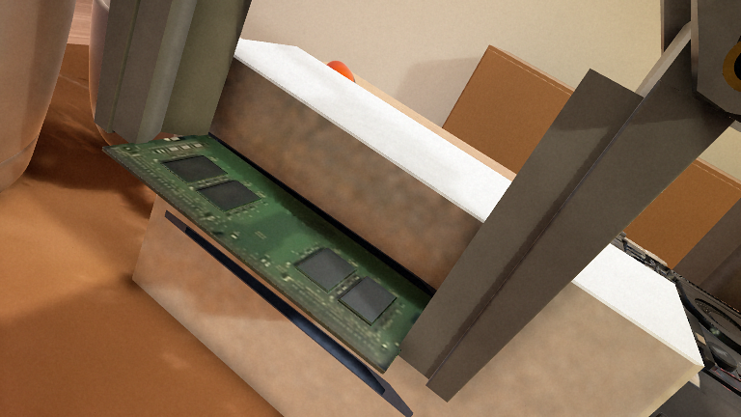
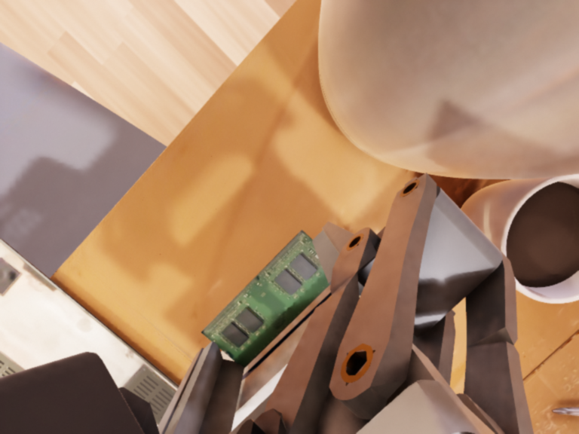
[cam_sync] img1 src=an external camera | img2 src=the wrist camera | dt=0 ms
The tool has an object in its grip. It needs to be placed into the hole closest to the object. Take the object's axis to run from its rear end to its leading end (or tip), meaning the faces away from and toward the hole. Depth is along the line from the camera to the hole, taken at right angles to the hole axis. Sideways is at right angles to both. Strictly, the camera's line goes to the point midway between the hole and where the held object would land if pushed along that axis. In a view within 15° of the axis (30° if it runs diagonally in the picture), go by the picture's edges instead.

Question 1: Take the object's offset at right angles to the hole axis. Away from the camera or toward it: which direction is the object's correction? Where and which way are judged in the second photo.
Away from the camera.
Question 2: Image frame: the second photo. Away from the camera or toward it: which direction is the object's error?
Toward the camera.
